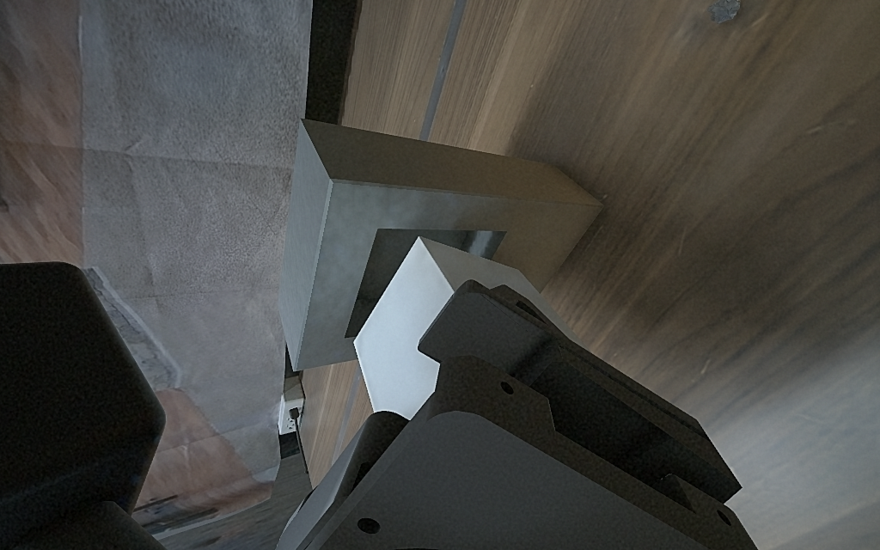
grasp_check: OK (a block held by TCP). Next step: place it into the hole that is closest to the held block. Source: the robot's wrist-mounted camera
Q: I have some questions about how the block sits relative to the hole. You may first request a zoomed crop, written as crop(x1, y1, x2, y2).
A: crop(220, 150, 540, 470)
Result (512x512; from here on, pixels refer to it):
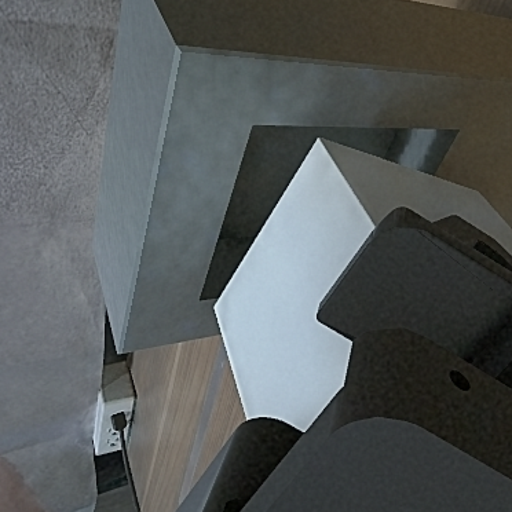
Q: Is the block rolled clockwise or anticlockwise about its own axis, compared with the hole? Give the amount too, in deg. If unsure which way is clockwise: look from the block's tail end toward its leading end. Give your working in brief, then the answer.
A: Across its leading end, its midline runs from (302, 315) to (408, 166)
Matched to the hole, that would run from (322, 315) to (386, 162)
So it's rolled about 14° clockwise
Answer: 14 deg clockwise
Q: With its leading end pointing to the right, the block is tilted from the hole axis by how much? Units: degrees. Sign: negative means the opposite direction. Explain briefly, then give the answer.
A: Leading end at (351, 246)
10 mm back along its center line: (364, 268)
If it were straight, that would be at (365, 270)
The difference has a component of 0.6 px to the left
At about 3.31 px/mm, that's 0.6 / 3.31 = 0.2 mm
Its tail end leans asin(0.2 / 10) = 1° that way, so its leading end points to the right
Answer: 1
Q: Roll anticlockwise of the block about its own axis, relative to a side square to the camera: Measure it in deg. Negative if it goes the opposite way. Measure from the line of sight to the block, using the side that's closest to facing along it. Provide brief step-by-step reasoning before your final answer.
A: Across its leading end, its midline runs from (302, 315) to (408, 166)
Square to the camera, that would run from (262, 297) to (439, 196)
So it's rolled about 36° anticlockwise
Answer: 36
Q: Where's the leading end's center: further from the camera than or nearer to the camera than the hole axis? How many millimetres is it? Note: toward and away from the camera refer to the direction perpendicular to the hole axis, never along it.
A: 5.7 mm further
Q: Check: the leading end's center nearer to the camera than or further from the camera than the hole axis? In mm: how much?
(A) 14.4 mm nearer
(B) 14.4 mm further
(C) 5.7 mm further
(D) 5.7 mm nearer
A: C
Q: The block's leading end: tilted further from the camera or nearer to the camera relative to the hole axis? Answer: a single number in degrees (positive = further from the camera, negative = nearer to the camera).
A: 7
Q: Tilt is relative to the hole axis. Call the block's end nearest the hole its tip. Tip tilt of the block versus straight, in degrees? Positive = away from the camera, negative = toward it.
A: +7°
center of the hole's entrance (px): (329, 215)
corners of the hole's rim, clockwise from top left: (252, 124), (460, 129), (378, 273), (198, 301)
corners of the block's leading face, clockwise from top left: (318, 136), (478, 190), (374, 323), (213, 306)
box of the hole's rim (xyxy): [198, 124, 460, 301]
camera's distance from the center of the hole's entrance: 18.2 cm
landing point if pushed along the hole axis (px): (337, 222)
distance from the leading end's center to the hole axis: 5.8 mm
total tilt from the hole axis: 7 deg
